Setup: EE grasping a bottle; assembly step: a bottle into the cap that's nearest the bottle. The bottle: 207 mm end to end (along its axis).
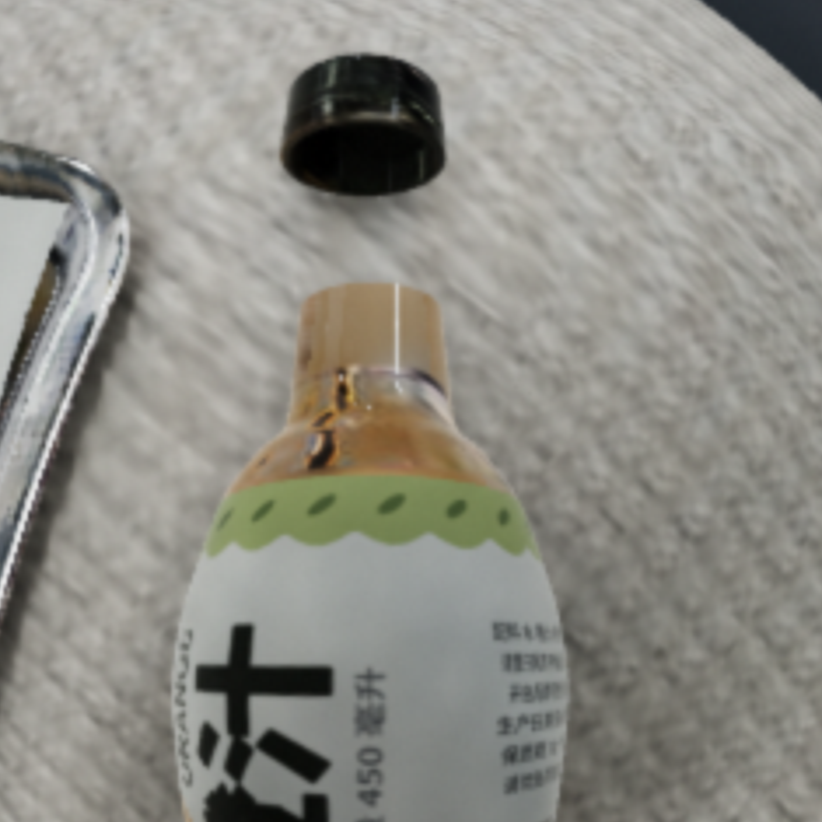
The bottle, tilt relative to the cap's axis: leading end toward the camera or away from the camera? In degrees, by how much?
Away, 4°
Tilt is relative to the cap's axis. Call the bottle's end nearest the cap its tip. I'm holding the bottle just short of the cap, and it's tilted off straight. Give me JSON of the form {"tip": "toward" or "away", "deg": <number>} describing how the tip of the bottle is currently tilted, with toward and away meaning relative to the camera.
{"tip": "away", "deg": 4}
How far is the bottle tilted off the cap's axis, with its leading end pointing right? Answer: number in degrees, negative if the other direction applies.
-1
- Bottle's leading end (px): (370, 312)
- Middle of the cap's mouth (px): (363, 161)
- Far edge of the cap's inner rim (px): (363, 194)
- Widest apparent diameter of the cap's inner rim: 149 px
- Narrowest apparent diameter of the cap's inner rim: 71 px
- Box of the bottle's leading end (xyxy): [299, 281, 441, 338]
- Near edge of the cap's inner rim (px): (363, 122)
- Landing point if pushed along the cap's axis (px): (372, 166)
